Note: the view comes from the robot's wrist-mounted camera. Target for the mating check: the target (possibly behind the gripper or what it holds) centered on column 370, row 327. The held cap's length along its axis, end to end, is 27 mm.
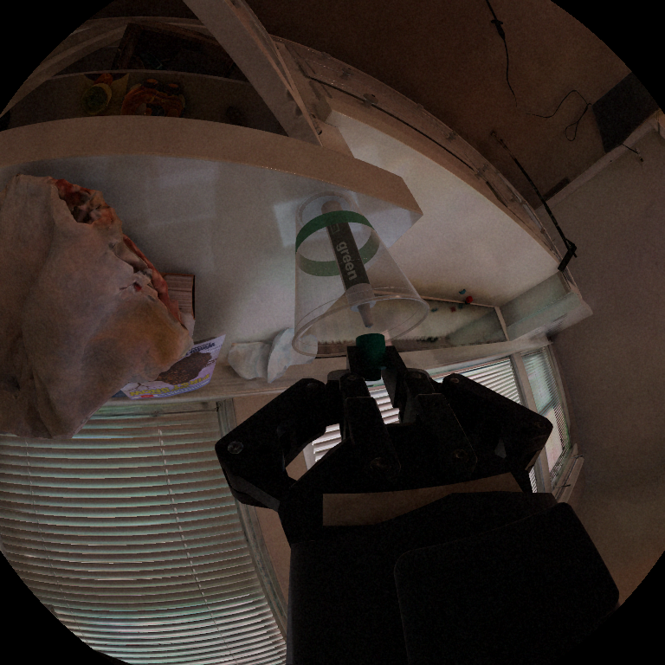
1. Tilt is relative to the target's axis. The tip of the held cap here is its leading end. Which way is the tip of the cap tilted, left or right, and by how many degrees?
Right, 12 degrees

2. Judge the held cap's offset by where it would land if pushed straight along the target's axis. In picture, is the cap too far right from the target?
No

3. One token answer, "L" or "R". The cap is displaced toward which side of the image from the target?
L
